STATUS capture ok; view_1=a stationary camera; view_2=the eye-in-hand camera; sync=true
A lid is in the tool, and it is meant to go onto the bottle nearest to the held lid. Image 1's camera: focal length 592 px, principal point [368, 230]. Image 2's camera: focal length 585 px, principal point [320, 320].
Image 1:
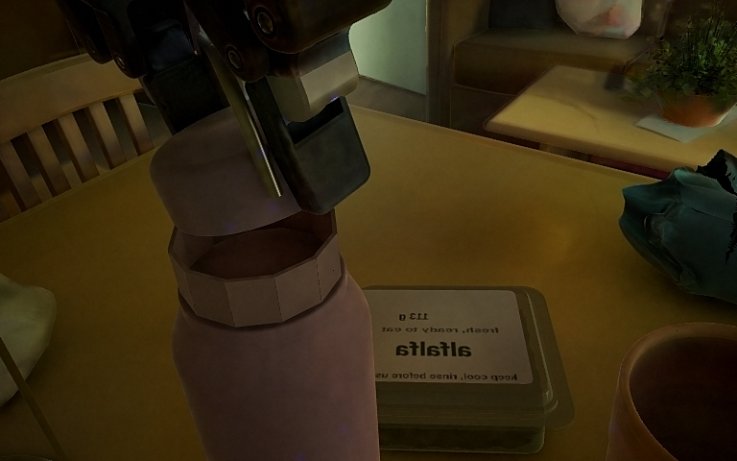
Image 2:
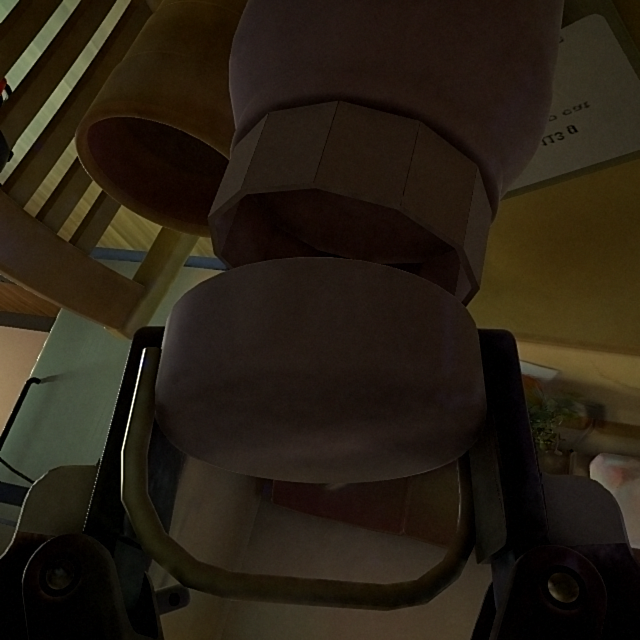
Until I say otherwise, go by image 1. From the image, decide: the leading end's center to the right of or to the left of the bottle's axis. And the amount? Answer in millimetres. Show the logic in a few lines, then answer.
Leading end at [265, 183], bottle at [254, 228]
Gap along the axis ≈ 13.7 mm
Pushed straight on, it lands at [272, 220]
Its miss has a component of 19.1 px to the right
Scale that way ≈ 3.19 px/mm
Offset = 19.1 / 3.19 = 6.0 mm
Final answer: right, 6.0 mm
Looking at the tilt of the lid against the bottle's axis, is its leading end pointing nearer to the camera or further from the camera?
nearer
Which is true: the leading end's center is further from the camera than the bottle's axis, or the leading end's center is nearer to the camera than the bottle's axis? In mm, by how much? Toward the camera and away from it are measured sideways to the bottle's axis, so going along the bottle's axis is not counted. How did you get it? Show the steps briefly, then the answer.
Image 1: leading end at [265, 183], bottle at [254, 228]
Image 2: leading end at [321, 346], bottle at [338, 270]
Let g be the gap along the axis, d the offset away from image 1's camera, and s the offset to the right in image 1
s ≈ 6.0 mm
In image 1 it looks 13.0 mm out along the axis: 0.84 g + 0.55 d - 0.01 s = 13.0
In image 2 it looks 0.6 mm across the axis (right is positive): 0.93 d - 0.37 s = 0.6
Solving: g = 13.6 mm, d = 3.0 mm
Final answer: further, 3.0 mm
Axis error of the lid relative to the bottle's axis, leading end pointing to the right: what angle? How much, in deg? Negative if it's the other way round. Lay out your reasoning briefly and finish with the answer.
Leading end at [265, 183]
30 mm back along its center line: [227, 91]
If it were straight, that would be at [250, 90]
The difference has a component of 22.4 px to the left
At about 3.61 px/mm, that's 22.4 / 3.61 = 6.2 mm
Its back end leans asin(6.2 / 30) = 12° that way, so its leading end points to the right
Final answer: +12
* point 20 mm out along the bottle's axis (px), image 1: [243, 172]
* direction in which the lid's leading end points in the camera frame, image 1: [0.28, 0.83, 0.48]
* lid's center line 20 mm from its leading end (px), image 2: [318, 445]
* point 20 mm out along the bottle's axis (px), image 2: [313, 365]
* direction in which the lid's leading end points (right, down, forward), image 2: [0.03, -0.86, 0.51]
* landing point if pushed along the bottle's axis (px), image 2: [337, 286]
